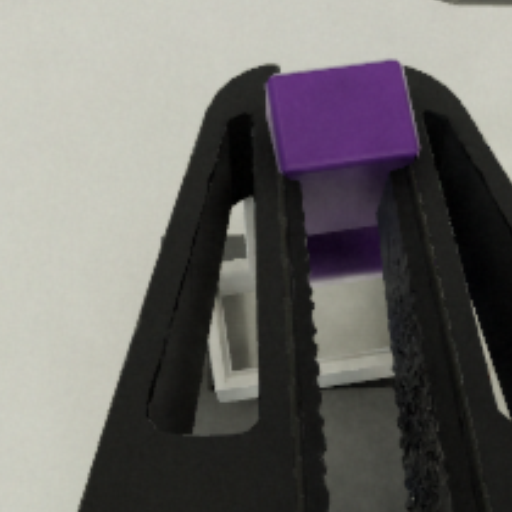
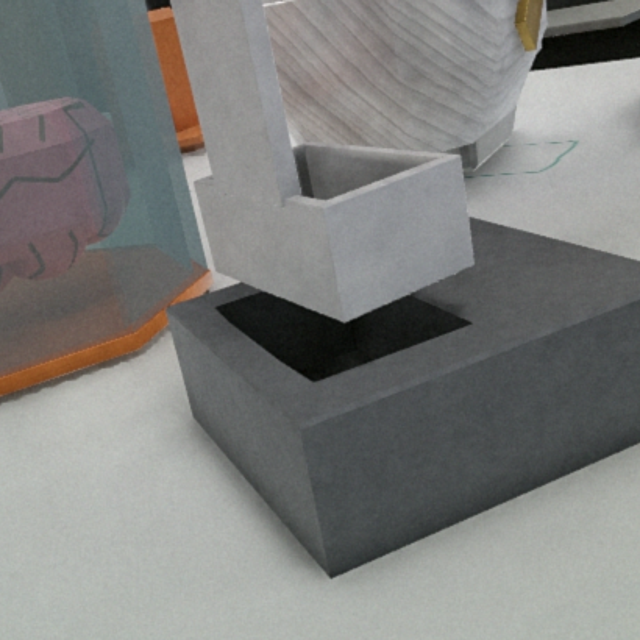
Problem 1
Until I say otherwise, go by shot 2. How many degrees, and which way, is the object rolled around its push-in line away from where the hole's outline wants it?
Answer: 7° counterclockwise.
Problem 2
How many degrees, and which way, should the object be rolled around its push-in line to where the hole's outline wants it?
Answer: 7° clockwise.
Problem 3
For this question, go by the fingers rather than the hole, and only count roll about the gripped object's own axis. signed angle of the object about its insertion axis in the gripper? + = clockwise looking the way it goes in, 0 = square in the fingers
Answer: -7°
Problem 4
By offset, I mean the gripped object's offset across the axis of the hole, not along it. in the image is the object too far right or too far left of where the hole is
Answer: too far right
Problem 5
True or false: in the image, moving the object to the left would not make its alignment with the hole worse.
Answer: True
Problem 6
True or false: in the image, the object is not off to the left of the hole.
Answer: True
